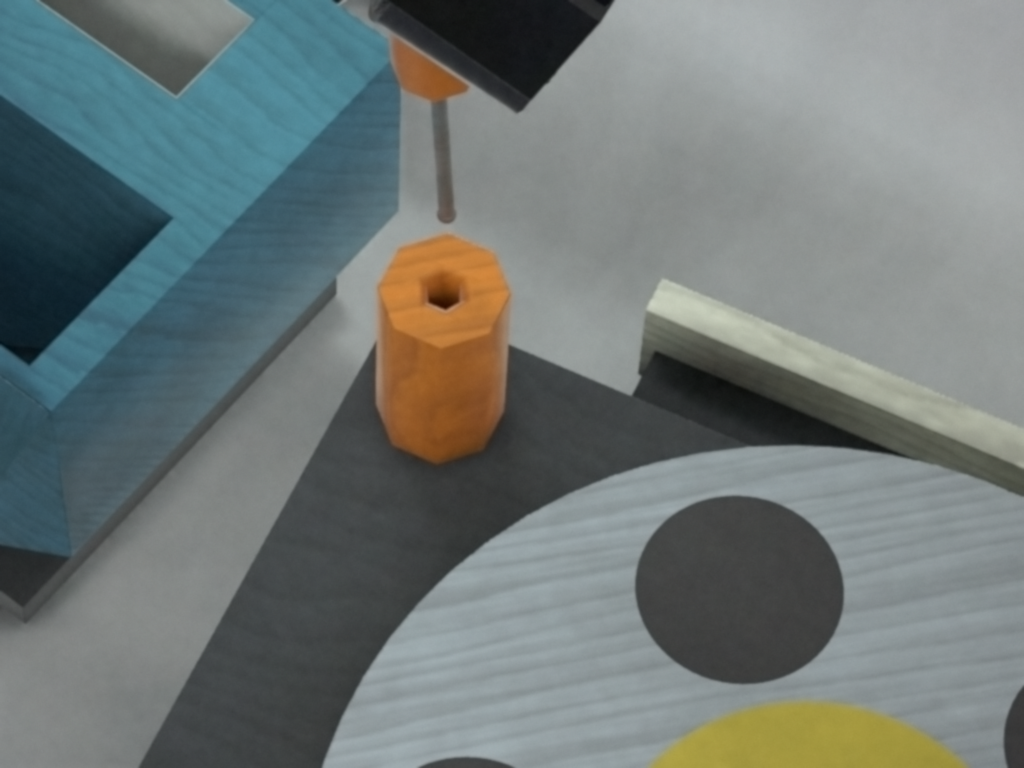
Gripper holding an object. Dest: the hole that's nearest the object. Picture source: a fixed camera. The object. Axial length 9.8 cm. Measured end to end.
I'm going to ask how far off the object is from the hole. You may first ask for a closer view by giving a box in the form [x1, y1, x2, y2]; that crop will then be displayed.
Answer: [270, 50, 550, 330]
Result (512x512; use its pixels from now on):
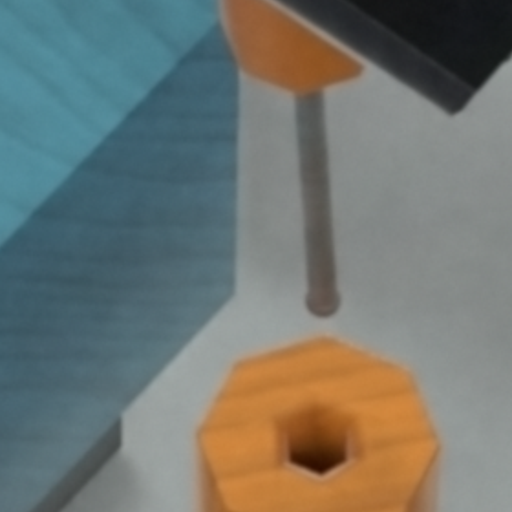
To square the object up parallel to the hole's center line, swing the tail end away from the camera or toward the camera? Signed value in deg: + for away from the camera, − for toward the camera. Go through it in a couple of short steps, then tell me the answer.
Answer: Leading end at (323, 309)
30 mm back along its center line: (312, 139)
If it were straight, that would be at (329, 144)
The difference has a component of 3.9 px away from the camera
At about 9.14 px/mm, that's 3.9 / 9.14 = 0.4 mm
Its tail end leans asin(0.4 / 30) = 1° that way, so its leading end points toward the camera
So: -1
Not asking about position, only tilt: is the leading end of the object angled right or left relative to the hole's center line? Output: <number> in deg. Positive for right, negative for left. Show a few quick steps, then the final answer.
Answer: Leading end at (323, 309)
30 mm back along its center line: (312, 139)
If it were straight, that would be at (329, 144)
The difference has a component of 17.5 px left
At about 10.77 px/mm, that's 17.5 / 10.77 = 1.6 mm
Its tail end leans asin(1.6 / 30) = 3° that way, so its leading end points right
So: 3
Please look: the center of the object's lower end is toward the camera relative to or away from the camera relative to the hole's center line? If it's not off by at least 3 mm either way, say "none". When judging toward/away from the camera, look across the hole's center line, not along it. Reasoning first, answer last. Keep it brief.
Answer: Leading end at (323, 309), hole at (318, 438)
Gap along the axis ≈ 8.4 mm
Pushed straight in, it lands at (322, 354)
Its miss has a component of 84.0 px away from the camera
Scale that way ≈ 8.92 px/mm
Offset = 84.0 / 8.92 = 9.4 mm
So: Away
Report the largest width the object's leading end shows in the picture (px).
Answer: 37
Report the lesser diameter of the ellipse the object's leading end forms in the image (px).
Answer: 31
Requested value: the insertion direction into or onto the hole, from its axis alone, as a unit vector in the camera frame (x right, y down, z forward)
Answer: [-0.03, 0.48, 0.88]
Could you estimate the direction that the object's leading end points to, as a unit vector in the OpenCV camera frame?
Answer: [0.02, 0.49, 0.87]
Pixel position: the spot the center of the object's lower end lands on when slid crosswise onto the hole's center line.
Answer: (319, 394)
